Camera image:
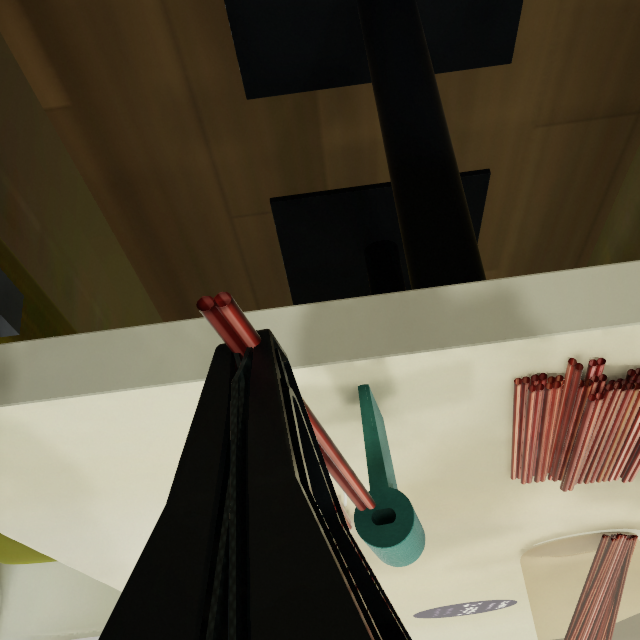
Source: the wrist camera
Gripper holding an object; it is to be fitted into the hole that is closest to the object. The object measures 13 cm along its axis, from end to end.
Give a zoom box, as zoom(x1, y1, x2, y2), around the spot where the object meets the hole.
zoom(320, 470, 420, 570)
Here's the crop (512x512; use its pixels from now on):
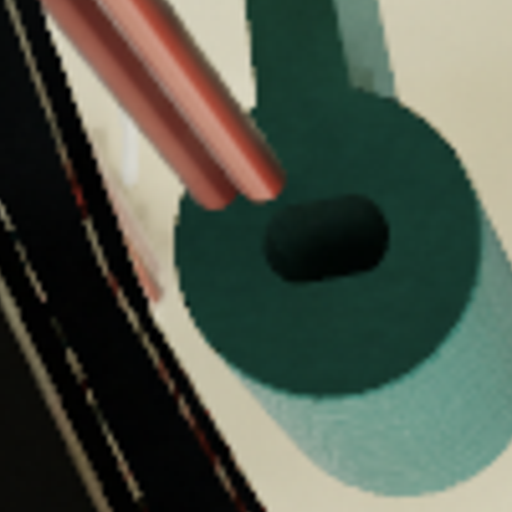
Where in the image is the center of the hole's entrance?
(326,239)
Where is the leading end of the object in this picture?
(238,181)
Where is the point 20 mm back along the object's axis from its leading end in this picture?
(171,92)
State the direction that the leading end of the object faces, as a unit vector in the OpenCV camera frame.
[0.24, 0.46, 0.85]
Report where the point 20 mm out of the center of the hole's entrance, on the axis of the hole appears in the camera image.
(276,163)
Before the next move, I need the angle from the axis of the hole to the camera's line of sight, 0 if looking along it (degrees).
15
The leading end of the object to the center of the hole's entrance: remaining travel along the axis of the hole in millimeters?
Hard to tell when looking along the axis: probably 0 to 26 mm. A look from the side would settle it.
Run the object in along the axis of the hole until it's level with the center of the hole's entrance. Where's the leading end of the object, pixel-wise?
(275,235)
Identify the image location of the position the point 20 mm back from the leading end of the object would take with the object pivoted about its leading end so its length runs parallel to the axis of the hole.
(178,97)
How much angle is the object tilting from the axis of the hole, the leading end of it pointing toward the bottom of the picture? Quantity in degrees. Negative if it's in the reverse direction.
1
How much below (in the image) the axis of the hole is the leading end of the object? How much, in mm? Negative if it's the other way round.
-0.4
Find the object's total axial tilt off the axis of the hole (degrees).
1
